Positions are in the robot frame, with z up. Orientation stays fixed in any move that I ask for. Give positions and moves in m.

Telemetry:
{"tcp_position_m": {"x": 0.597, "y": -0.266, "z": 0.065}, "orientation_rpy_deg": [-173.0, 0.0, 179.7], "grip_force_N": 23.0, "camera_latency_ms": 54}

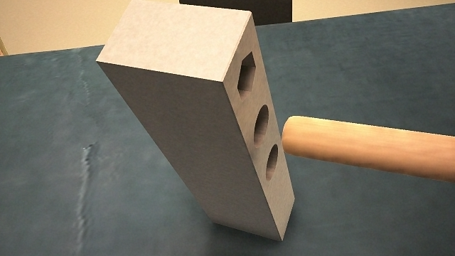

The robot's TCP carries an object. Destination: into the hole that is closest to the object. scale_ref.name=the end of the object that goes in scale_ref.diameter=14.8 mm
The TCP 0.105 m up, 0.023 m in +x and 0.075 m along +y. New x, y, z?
{"x": 0.620, "y": -0.191, "z": 0.170}
